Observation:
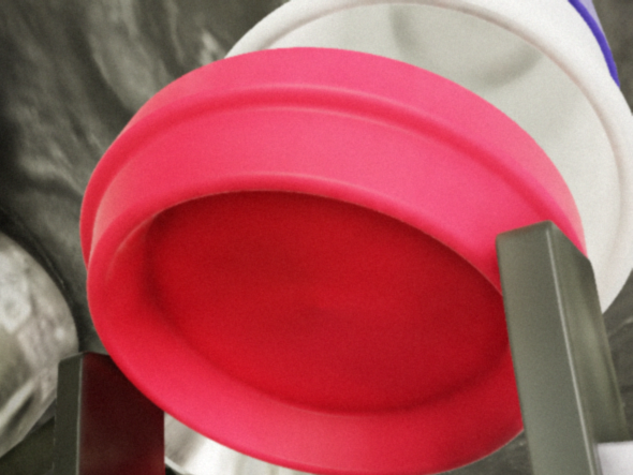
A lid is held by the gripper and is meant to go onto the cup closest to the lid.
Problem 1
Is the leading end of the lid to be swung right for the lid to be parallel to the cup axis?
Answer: Yes

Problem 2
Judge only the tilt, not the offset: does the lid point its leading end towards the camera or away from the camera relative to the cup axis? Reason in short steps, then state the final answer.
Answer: If it were straight, the lid would be seen about 38° from end-on
It's seen about 46° from end-on
Its back end leans 46 - 38 = 8° away from the camera, so its leading end points towards the camera
Final answer: Towards

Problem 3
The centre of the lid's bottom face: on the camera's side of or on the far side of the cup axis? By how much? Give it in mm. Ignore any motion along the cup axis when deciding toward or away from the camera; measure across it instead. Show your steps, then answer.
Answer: Leading end at (330,264), cup at (395,217)
Gap along the axis ≈ 12.8 mm
Pushed straight on, it lands at (346,229)
Its miss has a component of 30.3 px away from the camera
Scale that way ≈ 4.18 px/mm
Offset = 30.3 / 4.18 = 7.2 mm
Final answer: Far side, 7.2 mm

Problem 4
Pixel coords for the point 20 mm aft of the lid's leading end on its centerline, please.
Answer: (308,345)

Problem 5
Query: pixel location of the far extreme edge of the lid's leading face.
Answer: (279,386)

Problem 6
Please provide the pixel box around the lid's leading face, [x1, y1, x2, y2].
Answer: [105, 45, 585, 404]

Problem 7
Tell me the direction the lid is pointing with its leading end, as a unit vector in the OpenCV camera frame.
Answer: [0.23, -0.69, 0.69]

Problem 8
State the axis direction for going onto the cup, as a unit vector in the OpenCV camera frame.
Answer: [0.30, -0.55, 0.78]
